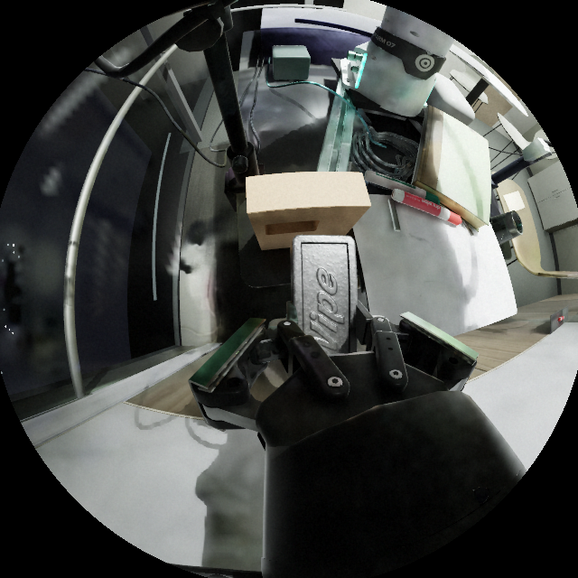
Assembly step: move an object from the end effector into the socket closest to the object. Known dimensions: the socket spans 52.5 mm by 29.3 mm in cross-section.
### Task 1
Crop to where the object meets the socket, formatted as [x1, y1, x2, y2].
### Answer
[180, 130, 460, 410]
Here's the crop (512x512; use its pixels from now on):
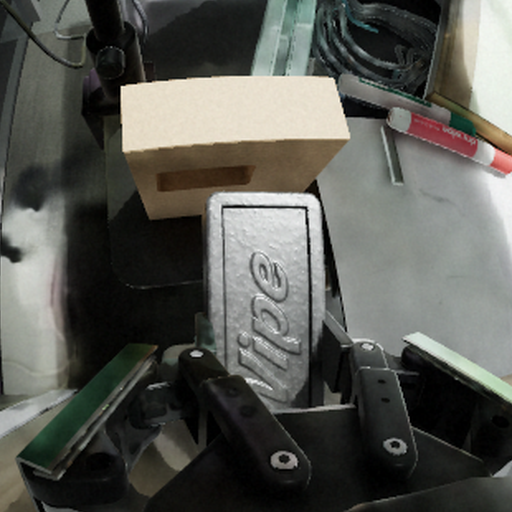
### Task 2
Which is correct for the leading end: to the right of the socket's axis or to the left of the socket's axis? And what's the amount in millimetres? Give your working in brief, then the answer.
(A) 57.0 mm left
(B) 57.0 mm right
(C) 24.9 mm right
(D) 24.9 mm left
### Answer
Leading end at [258, 197], socket at [204, 178]
Gap along the axis ≈ 21.3 mm
Pushed straight in, it lands at [251, 155]
Its miss has a component of 49.6 px to the right
Scale that way ≈ 1.99 px/mm
Offset = 49.6 / 1.99 = 24.9 mm
Answer: C
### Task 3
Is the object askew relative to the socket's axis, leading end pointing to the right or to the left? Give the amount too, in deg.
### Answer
Right, 5°
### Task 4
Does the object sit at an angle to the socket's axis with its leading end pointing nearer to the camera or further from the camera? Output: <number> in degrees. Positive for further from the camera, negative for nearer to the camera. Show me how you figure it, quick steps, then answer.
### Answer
If it were straight, the object would be seen about 73° from end-on
It's seen about 74° from end-on
Its tail end leans 74 - 73 = 1° further from the camera, so its leading end points nearer to the camera
Answer: -1
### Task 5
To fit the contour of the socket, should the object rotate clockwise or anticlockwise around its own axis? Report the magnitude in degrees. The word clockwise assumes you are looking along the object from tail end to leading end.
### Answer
Clockwise, 1°
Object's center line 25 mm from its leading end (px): [260, 251]
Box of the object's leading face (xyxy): [207, 188, 314, 206]
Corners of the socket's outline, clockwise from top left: [153, 173], [257, 164], [248, 184], [158, 192]
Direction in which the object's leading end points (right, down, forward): [-0.02, -1.00, 0.04]
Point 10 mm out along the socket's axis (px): [206, 196]
